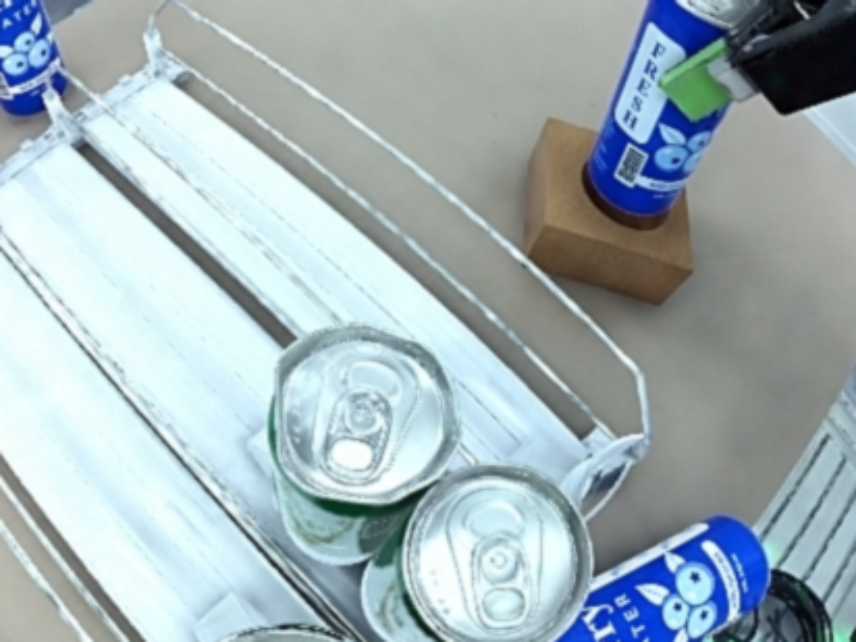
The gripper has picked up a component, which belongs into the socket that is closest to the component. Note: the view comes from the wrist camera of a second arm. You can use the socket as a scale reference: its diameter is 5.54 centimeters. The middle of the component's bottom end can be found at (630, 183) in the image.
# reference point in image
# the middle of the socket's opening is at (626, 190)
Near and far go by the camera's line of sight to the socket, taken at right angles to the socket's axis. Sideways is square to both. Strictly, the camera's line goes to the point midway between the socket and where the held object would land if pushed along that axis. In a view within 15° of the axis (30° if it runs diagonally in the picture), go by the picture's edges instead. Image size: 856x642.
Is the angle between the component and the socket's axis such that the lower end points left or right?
Right
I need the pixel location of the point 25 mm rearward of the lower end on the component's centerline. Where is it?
(644, 154)
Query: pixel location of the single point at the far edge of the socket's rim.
(642, 166)
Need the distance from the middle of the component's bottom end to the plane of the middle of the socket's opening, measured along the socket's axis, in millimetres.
8.4
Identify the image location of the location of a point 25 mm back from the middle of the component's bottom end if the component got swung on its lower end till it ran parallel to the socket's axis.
(649, 155)
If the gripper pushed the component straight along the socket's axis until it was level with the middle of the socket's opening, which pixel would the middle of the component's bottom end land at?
(624, 192)
